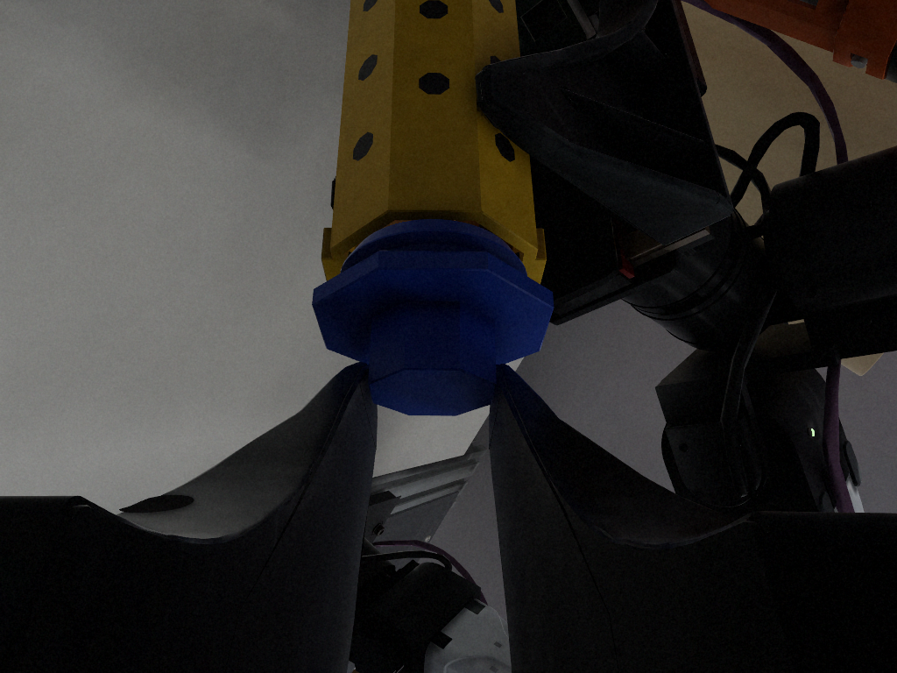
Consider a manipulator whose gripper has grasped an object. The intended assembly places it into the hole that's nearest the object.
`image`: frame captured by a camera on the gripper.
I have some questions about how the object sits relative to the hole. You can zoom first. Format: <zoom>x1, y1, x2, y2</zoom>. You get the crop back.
<zoom>230, 80, 650, 500</zoom>
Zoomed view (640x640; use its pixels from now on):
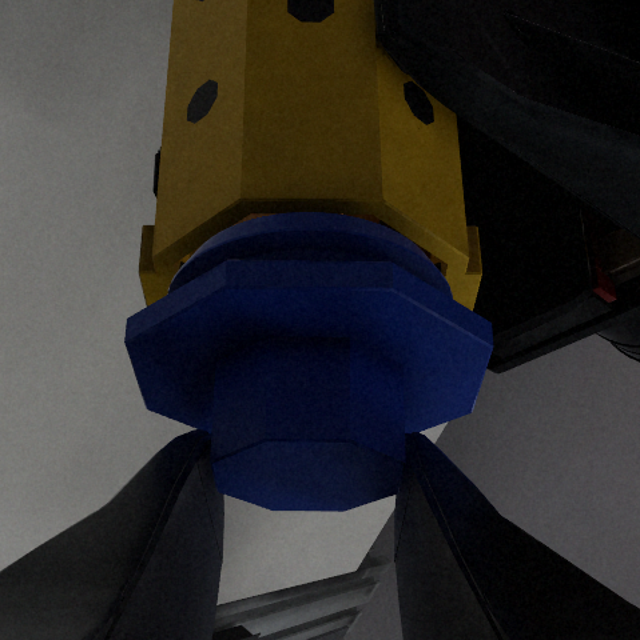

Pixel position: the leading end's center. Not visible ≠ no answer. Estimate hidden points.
[310, 285]

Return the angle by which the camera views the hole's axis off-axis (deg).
56°

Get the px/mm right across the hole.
6.6

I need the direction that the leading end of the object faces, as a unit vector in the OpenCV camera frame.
[0.00, -0.89, 0.45]

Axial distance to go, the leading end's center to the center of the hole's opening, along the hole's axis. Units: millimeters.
7 mm

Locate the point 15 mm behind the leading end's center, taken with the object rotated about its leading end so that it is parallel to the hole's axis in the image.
[311, 379]

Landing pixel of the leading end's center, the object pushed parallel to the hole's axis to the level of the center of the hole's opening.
[310, 244]

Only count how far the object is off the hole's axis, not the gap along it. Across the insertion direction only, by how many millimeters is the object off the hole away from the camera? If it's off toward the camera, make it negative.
-13 mm

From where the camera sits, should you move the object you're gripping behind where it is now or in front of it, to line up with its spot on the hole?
Behind

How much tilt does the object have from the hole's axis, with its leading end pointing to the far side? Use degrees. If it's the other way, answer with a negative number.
-2

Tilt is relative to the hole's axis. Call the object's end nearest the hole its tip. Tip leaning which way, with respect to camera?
Toward the camera.

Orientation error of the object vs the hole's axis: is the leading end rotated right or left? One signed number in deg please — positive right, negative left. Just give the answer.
+1
